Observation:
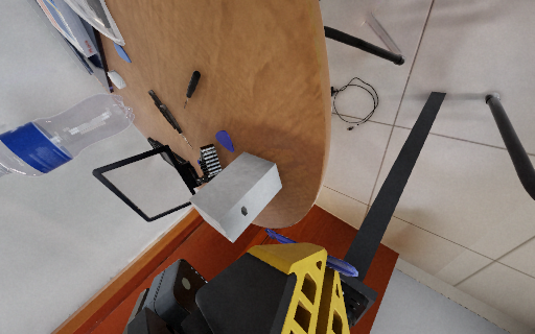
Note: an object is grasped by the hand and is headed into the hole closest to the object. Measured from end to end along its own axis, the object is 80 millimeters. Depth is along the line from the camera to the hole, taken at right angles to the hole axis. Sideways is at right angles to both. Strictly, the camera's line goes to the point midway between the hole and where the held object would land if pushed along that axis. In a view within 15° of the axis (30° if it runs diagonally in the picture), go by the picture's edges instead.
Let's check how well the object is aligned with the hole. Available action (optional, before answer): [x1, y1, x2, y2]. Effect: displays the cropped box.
[200, 180, 310, 290]
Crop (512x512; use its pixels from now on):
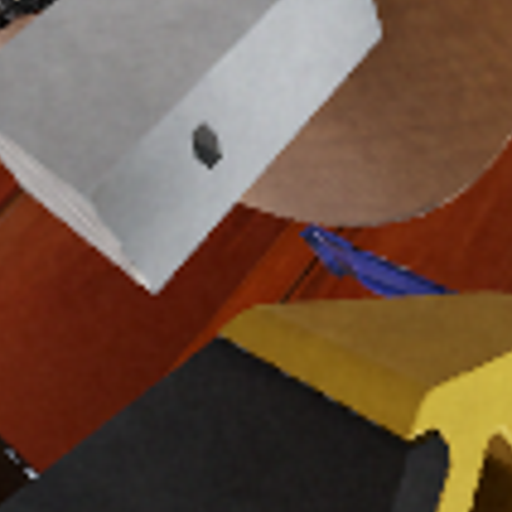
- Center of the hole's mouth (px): (206,146)
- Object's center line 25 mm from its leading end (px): (406,289)
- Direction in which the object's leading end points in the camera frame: [-0.52, 0.03, 0.85]
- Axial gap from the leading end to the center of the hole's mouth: 33.9 mm
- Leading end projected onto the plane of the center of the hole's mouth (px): (195,166)
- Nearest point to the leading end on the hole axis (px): (333,227)
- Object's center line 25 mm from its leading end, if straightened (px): (437,325)

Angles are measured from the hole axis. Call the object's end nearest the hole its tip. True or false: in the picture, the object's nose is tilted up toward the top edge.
False

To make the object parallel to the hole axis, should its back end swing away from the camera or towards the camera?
Away

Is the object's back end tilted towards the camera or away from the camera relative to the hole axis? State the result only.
Towards
